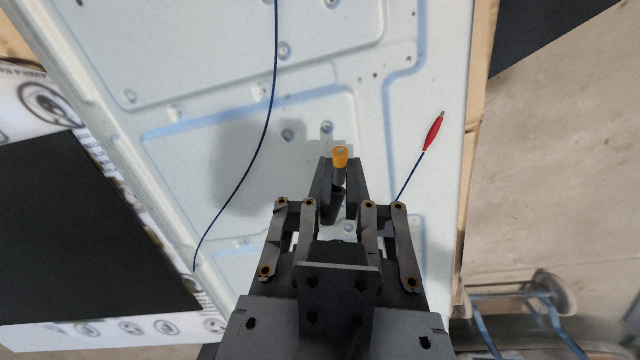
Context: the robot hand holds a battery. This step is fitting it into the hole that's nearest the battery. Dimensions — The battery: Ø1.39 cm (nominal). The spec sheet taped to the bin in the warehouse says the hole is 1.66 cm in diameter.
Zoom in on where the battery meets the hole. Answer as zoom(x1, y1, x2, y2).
zoom(280, 110, 380, 210)
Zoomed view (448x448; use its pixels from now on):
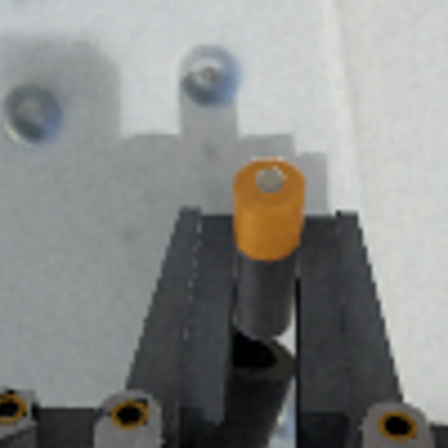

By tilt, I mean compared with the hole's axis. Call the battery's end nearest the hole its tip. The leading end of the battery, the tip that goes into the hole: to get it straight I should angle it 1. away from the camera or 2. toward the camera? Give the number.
2

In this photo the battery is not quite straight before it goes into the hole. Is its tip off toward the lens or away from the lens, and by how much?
Away from the lens, 35°

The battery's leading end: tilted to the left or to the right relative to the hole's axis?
Right

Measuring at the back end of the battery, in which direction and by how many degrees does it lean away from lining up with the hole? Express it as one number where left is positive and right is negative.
+9°

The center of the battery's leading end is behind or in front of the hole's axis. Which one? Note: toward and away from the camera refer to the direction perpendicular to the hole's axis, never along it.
Behind

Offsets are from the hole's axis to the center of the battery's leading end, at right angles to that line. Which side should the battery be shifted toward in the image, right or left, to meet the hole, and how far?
Left, 2 mm

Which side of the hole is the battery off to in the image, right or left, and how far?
Right, 2 mm
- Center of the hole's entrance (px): x=241, y=350
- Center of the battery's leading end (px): x=263, y=318
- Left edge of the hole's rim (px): x=207, y=338
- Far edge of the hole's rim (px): x=247, y=335
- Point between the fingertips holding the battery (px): x=266, y=260
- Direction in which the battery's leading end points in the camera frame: [0.06, 0.54, 0.84]
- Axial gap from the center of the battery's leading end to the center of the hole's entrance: 5 mm
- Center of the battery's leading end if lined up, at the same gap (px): x=247, y=333
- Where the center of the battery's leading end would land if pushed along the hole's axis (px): x=258, y=334
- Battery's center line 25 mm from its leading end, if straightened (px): x=296, y=223
